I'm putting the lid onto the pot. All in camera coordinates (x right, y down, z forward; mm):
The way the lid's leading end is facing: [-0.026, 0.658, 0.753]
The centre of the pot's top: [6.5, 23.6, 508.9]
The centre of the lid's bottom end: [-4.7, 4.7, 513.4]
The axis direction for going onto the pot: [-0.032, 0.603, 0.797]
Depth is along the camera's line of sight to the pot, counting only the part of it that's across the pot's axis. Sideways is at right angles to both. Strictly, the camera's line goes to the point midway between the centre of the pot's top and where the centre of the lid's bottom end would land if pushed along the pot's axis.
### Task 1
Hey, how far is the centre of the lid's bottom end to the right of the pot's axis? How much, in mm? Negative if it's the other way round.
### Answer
-12.3
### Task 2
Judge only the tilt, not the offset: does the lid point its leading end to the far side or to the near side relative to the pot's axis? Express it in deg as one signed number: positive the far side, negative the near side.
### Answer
-4
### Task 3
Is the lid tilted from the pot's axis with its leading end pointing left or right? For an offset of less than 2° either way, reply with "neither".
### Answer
neither
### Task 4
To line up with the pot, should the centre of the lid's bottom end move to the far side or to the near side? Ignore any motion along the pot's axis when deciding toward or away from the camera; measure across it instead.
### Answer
Near side
